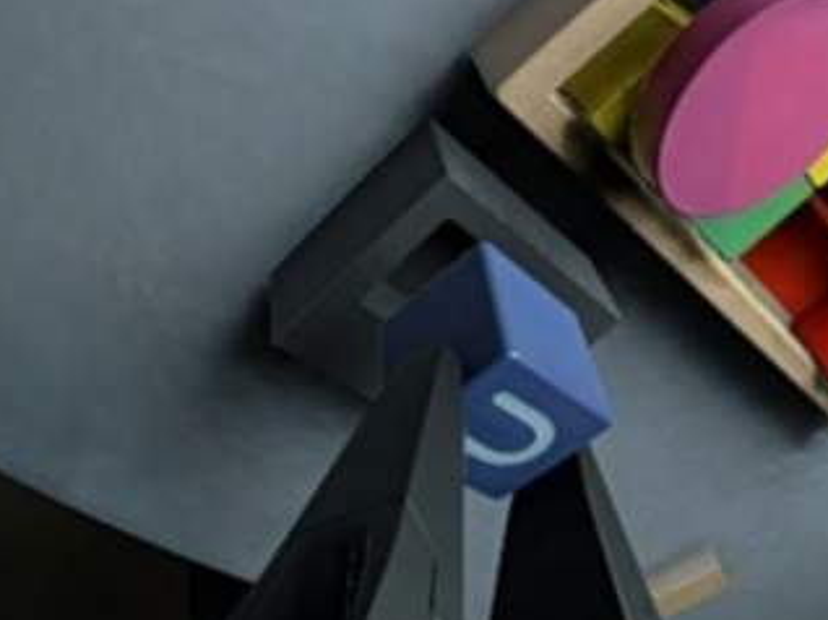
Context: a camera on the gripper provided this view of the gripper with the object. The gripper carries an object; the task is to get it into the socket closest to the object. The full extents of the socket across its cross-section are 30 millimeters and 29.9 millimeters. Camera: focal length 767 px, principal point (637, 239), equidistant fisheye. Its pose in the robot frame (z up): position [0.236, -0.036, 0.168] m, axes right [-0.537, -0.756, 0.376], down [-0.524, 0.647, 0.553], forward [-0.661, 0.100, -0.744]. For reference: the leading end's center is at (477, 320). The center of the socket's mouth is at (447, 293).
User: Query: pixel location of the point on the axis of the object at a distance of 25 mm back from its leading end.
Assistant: (499, 418)
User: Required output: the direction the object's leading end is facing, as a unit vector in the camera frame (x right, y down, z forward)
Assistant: [-0.30, -0.60, 0.74]
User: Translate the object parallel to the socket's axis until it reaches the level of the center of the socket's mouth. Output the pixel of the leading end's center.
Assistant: (451, 244)
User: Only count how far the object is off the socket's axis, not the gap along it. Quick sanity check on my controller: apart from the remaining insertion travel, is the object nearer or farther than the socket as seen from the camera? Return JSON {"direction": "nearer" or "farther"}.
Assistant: {"direction": "nearer"}
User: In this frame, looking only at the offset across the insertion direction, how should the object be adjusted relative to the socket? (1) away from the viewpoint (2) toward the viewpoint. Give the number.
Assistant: 1
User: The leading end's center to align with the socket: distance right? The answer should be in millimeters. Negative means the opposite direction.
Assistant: -4.4
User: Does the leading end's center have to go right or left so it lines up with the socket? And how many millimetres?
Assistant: left, 4.4 mm
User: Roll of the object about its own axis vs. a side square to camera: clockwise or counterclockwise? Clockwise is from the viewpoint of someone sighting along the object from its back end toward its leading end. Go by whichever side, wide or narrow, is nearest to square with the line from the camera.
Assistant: counterclockwise
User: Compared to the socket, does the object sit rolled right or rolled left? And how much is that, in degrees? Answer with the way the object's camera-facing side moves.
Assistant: right, 0.4°
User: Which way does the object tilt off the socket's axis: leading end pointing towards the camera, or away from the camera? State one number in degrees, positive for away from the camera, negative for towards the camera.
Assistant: -1.5
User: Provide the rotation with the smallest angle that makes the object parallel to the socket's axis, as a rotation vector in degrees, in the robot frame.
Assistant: [5, -1, 0]
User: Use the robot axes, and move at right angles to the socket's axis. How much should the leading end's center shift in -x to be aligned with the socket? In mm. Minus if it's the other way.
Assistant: 9.0
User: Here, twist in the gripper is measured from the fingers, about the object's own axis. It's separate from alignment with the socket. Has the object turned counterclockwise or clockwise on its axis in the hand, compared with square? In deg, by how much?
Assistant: clockwise, 1.6°
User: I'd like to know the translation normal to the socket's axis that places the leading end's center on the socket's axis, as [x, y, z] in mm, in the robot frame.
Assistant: [-9.0, 10.2, 0.0]
